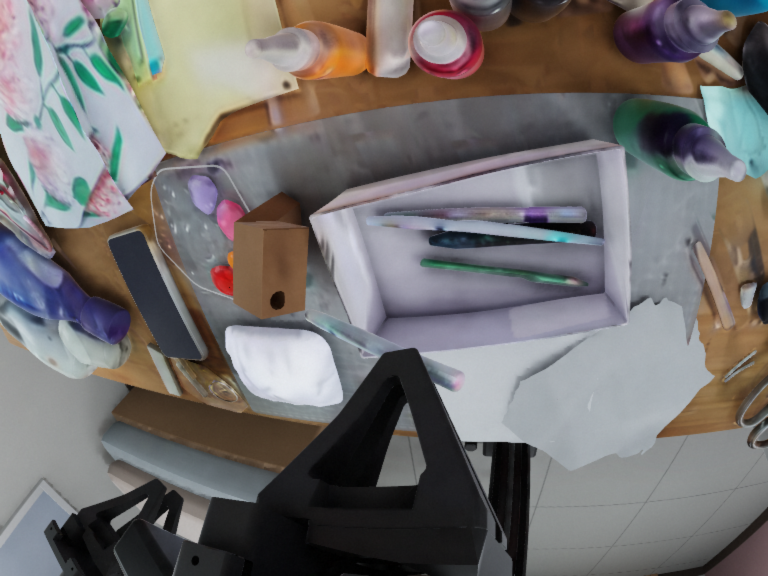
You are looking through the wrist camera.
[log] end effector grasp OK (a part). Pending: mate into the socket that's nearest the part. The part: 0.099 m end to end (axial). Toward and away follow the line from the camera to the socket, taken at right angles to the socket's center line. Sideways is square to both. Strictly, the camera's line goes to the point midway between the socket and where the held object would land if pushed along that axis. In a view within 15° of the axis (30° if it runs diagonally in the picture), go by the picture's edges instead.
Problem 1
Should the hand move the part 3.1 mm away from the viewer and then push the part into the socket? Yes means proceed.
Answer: No. That move goes the wrong way. Tilt the part's back end 6° away from the viewer, pivoting on its leading end. Move the part 3.1 mm toward the viewer. Then slide it straight in.
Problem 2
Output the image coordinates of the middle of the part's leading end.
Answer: (308, 313)
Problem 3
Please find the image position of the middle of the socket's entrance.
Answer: (278, 300)
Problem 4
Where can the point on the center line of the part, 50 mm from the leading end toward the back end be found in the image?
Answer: (370, 343)
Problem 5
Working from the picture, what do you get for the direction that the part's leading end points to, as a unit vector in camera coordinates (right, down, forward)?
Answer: [-0.69, -0.21, 0.69]
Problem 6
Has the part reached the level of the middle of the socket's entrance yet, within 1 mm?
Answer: No
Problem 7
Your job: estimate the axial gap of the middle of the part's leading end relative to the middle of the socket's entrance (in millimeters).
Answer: 24.7 mm
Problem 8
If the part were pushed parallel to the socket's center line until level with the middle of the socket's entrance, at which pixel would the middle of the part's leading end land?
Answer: (282, 301)
